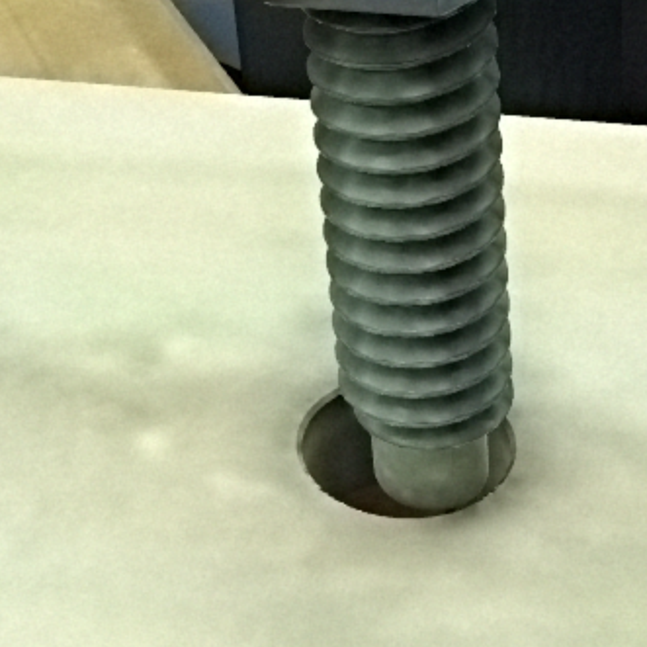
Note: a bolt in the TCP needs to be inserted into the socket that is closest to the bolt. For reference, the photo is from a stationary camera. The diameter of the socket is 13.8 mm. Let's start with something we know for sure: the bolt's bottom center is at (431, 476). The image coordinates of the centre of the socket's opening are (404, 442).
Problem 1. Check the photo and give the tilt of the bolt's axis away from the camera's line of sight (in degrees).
47°
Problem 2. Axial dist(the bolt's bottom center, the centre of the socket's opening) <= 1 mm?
Yes
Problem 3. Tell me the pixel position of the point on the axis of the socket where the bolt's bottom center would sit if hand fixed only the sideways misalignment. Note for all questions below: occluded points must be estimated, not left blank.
(404, 438)
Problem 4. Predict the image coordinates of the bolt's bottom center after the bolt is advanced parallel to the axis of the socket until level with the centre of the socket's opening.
(431, 480)
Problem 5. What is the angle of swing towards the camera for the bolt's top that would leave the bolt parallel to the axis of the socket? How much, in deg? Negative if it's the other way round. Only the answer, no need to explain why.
1
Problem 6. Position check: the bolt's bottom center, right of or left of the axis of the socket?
Right
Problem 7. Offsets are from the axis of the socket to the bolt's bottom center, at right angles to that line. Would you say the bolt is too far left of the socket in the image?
No
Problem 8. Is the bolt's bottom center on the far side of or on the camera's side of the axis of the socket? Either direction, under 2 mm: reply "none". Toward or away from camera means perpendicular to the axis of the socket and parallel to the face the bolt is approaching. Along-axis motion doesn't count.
Camera's side
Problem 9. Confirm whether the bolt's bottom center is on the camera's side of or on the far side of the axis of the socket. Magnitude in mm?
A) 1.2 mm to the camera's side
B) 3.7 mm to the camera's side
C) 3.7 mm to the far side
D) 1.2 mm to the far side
B
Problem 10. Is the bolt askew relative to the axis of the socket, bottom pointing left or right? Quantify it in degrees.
Right, 1°
